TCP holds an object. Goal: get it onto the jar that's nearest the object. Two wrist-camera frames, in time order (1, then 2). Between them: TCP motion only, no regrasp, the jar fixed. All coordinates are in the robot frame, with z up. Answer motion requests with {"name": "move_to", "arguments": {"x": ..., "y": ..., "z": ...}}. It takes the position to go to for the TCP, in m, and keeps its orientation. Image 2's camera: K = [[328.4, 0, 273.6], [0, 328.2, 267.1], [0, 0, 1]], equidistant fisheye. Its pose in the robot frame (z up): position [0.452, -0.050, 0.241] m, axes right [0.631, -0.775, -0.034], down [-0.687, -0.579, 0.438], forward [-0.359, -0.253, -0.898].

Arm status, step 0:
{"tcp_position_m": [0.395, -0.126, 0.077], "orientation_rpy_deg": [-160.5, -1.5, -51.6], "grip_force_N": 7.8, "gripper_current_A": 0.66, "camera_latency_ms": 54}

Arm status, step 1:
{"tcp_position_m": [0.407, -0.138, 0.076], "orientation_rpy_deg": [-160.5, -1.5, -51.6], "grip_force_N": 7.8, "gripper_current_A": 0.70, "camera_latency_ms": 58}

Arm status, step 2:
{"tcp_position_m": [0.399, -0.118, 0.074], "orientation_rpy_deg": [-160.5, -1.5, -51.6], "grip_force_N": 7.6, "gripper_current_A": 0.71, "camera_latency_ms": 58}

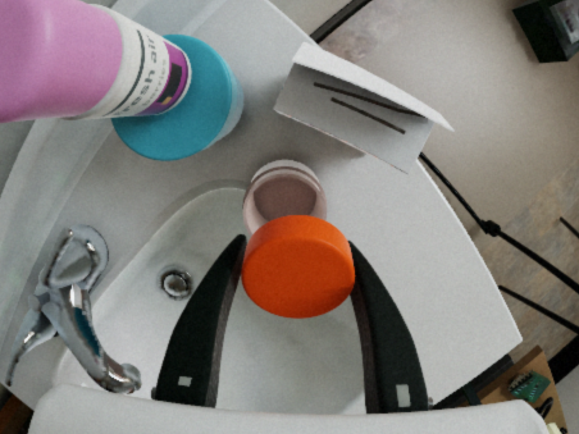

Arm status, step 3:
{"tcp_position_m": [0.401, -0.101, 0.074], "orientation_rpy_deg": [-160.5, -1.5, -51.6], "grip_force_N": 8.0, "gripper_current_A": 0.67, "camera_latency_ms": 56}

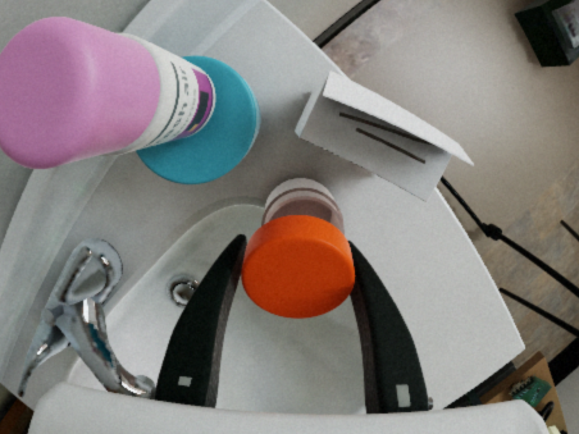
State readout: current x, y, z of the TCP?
[0.401, -0.101, 0.074]

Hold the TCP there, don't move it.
{"name": "move_to", "arguments": {"x": 0.401, "y": -0.101, "z": 0.074}}

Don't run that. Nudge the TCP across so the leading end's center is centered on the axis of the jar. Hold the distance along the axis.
{"name": "move_to", "arguments": {"x": 0.404, "y": -0.105, "z": 0.074}}

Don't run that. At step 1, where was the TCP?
[0.407, -0.138, 0.076]
